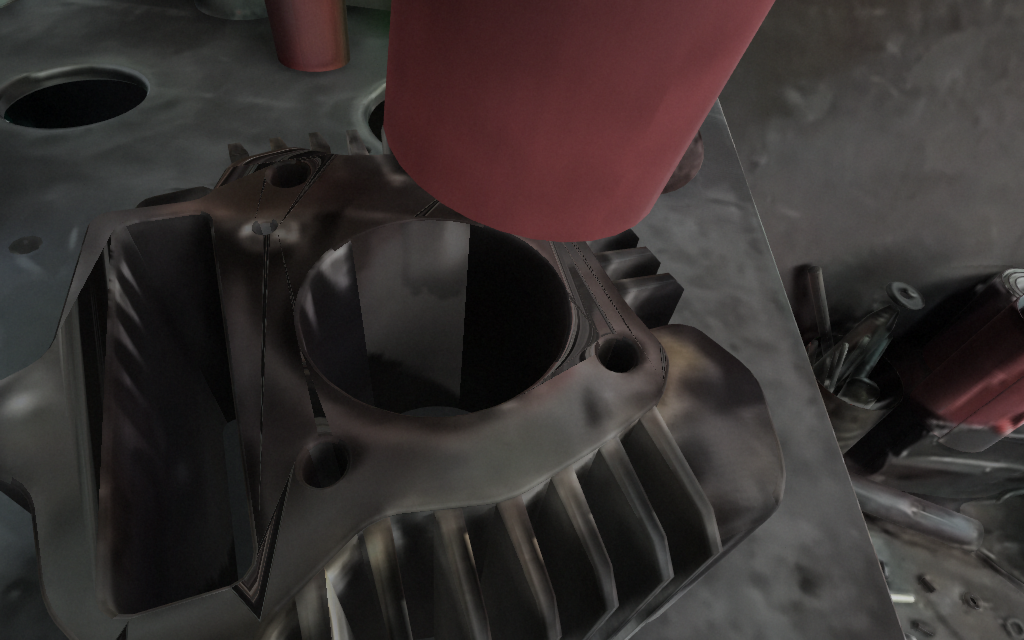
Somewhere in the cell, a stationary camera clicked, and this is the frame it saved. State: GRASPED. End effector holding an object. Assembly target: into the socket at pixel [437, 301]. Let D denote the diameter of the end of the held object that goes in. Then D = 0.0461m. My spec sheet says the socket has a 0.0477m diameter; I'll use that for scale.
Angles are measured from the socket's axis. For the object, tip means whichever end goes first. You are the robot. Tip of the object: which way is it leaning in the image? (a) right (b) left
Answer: b
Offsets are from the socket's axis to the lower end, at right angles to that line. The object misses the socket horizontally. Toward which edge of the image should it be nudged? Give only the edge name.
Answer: left
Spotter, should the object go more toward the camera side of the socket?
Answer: Yes
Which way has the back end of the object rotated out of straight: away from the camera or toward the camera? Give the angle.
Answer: Toward the camera, 4°
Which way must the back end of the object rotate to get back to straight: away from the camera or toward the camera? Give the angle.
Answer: Away from the camera, 4°
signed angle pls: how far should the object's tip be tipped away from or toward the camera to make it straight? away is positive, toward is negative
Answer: -4°
